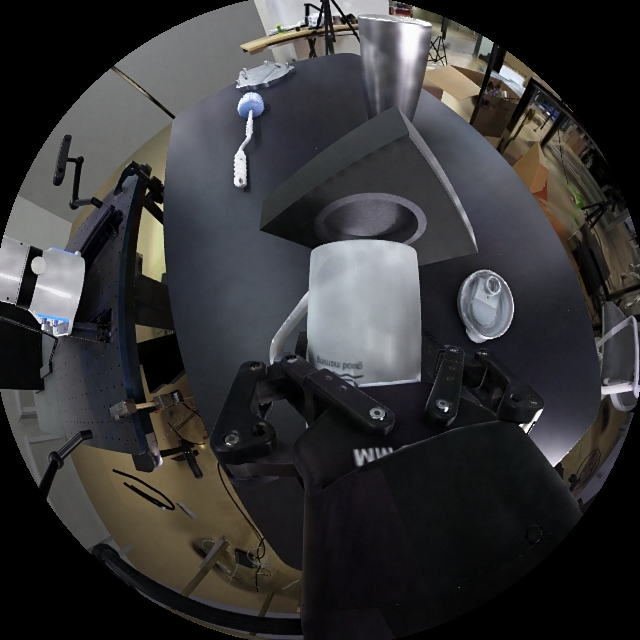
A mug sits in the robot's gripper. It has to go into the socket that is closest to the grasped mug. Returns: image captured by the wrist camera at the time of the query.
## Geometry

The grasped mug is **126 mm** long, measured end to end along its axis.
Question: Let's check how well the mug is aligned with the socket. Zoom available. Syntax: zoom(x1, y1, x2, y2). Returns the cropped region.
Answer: zoom(220, 130, 550, 460)
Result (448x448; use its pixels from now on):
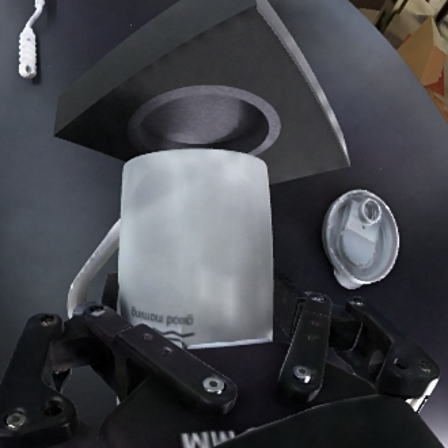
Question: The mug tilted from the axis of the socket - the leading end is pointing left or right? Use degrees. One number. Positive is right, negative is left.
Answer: 2
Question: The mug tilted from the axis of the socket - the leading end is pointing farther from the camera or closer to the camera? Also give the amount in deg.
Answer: Closer, 14°
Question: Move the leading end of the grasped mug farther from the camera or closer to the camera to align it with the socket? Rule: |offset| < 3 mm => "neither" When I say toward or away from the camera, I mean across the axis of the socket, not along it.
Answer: Farther
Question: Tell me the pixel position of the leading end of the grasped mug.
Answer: (195, 164)
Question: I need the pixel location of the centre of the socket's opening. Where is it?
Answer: (205, 134)
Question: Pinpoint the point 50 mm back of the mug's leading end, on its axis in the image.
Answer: (197, 265)
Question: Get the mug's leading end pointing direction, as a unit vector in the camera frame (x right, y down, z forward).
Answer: [-0.02, -0.99, -0.12]
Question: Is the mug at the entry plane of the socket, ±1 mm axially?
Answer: No
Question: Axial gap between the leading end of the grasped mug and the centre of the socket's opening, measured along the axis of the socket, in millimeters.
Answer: 24 mm
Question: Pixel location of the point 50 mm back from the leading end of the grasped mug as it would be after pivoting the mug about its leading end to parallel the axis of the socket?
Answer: (200, 265)
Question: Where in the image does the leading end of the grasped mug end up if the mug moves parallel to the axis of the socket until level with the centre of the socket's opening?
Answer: (192, 123)
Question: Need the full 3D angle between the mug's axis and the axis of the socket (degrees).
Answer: 15°
